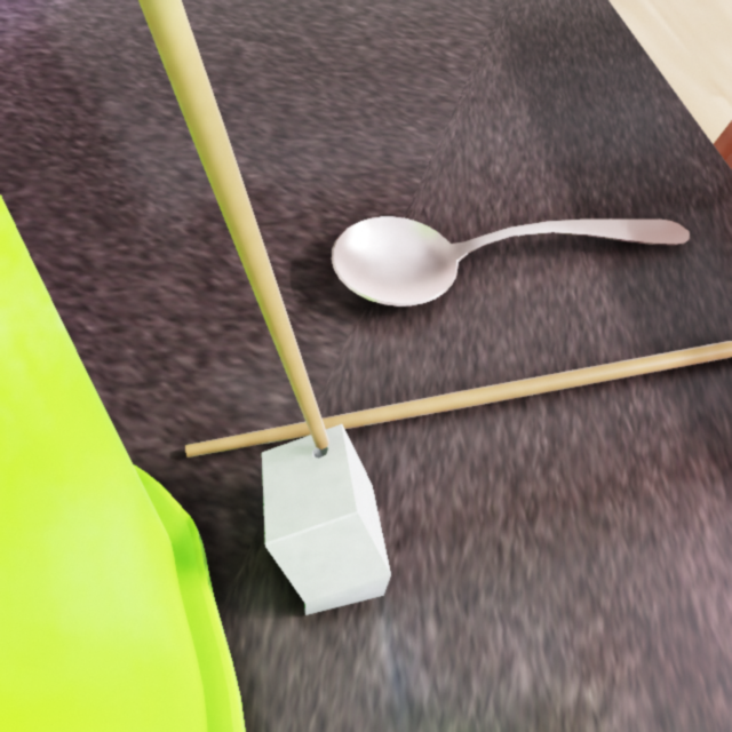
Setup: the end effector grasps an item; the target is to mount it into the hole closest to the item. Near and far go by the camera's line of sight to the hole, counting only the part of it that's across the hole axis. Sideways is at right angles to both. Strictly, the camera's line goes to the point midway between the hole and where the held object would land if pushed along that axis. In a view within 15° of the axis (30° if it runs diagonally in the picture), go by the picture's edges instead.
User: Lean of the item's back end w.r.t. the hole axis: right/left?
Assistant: right
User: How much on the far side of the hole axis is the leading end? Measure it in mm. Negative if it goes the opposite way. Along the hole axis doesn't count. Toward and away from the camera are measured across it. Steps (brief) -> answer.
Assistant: Leading end at (322,443), hole at (320,451)
Gap along the axis ≈ 1.7 mm
Pushed straight in, it lands at (324,447)
Its miss has a component of 1.9 px to the far side
Scale that way ≈ 2.14 px/mm
Offset = 1.9 / 2.14 = 0.9 mm
=> 0.9
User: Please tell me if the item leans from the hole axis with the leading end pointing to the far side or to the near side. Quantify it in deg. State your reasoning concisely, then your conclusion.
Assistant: Leading end at (322,443)
50 mm back along its center line: (282,334)
If it were straight, that would be at (256,318)
The difference has a component of 21.3 px to the near side
At about 1.97 px/mm, that's 21.3 / 1.97 = 10.8 mm
Its back end leans asin(10.8 / 50) = 12° that way, so its leading end points to the far side
=> 12° to the far side
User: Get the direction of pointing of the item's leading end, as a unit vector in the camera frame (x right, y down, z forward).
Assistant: [0.16, 0.64, 0.75]
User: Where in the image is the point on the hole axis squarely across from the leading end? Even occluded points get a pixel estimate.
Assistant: (318,447)
